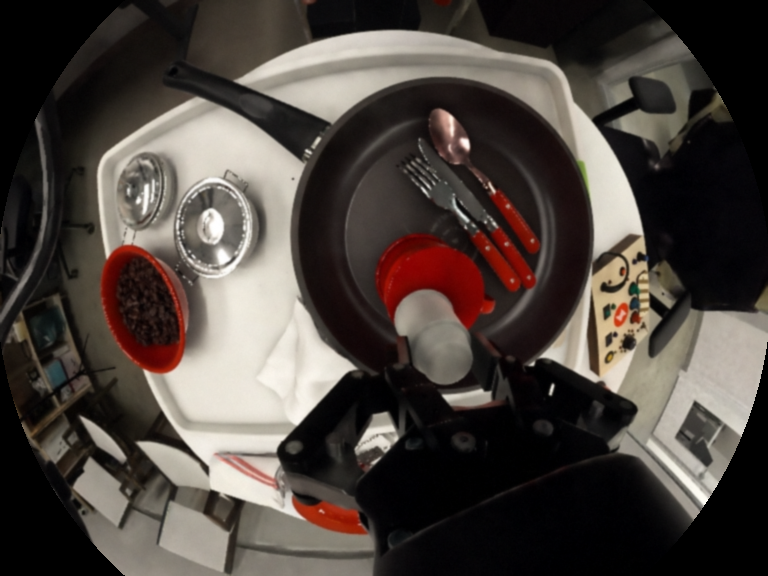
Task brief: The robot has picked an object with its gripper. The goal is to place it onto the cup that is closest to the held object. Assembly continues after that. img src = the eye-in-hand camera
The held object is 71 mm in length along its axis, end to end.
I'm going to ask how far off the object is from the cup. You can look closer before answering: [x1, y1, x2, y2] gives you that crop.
[280, 210, 500, 430]
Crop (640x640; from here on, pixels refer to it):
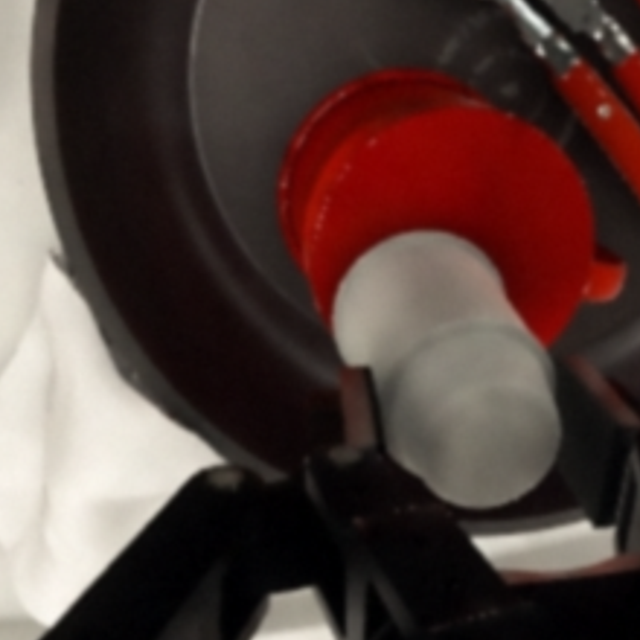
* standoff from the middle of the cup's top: 5.4 mm
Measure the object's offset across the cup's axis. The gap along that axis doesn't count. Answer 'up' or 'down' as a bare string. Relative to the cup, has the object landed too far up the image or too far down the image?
down
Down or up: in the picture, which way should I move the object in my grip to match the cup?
up
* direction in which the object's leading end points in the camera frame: [-0.06, -0.26, 0.96]
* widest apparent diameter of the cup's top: 296 px
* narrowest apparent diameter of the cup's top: 273 px
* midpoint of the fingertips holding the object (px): (457, 401)
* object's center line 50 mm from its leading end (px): (467, 402)
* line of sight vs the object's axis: 25°
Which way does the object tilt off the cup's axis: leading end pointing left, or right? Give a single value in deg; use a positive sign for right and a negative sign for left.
0
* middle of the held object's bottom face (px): (419, 314)
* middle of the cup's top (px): (459, 257)
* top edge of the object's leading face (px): (424, 230)
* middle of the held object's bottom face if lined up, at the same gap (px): (464, 263)
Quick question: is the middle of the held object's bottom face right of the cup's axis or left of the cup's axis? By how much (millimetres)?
left, 11.4 mm
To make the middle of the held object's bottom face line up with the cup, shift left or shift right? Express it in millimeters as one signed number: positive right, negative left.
11.4
